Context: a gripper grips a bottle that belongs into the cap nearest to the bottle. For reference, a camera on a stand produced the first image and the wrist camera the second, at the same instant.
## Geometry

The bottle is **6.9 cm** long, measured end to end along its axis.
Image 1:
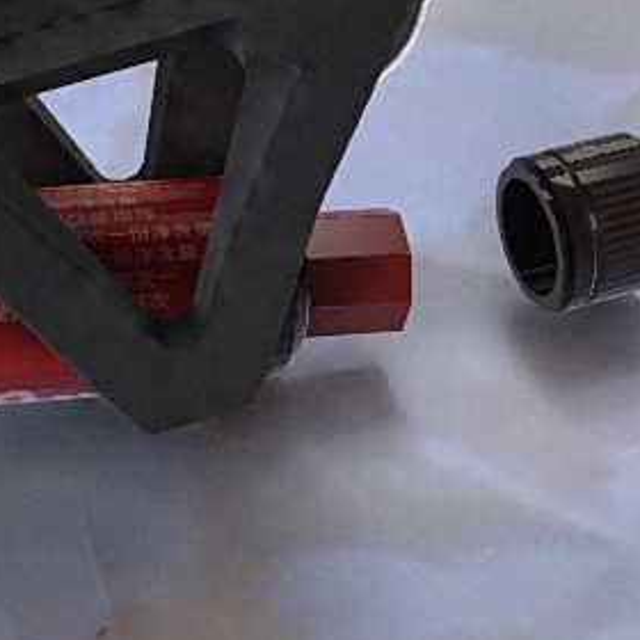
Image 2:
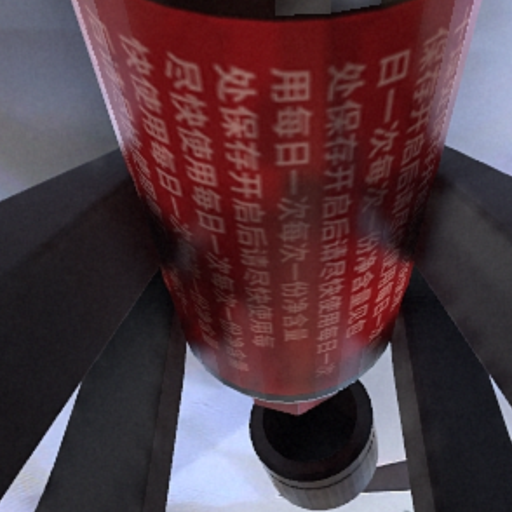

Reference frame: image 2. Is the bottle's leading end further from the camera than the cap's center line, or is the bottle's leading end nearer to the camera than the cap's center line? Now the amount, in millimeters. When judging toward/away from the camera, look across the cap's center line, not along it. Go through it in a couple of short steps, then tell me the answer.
Image 2: leading end at (291, 359), cap at (309, 414)
Image 1: leading end at (394, 269), cap at (529, 237)
Let g be the gap along the axis, d the offset away from image 2's camera, and s the offset to the right in image 2
s ≈ 0.1 mm
In image 2 it looks 7.5 mm out along the axis: 0.43 g + 0.9 d = 7.5
In image 1 it looks 16.7 mm out along the axis: 0.92 g + 0.16 d + 0.35 s = 16.7
Solving: g = 18.2 mm, d = -0.4 mm
So: Nearer, 0.4 mm
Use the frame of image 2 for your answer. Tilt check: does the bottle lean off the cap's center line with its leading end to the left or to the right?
Left
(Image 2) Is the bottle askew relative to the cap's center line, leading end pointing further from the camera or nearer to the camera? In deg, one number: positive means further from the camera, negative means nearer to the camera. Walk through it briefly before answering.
If it were straight, the bottle would be seen about 30° from end-on
It's seen about 23° from end-on
Its rear end leans 30 - 23 = 7° nearer to the camera, so its leading end points further from the camera
So: +7
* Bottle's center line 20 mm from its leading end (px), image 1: (234, 280)
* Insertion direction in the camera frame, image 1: [0.93, -0.23, 0.30]
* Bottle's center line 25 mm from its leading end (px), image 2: (289, 262)
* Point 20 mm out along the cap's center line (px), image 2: (288, 350)
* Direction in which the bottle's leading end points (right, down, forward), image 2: [-0.05, 0.60, 0.80]
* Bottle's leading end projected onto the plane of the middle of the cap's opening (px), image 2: (310, 416)
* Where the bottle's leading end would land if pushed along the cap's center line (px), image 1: (528, 234)
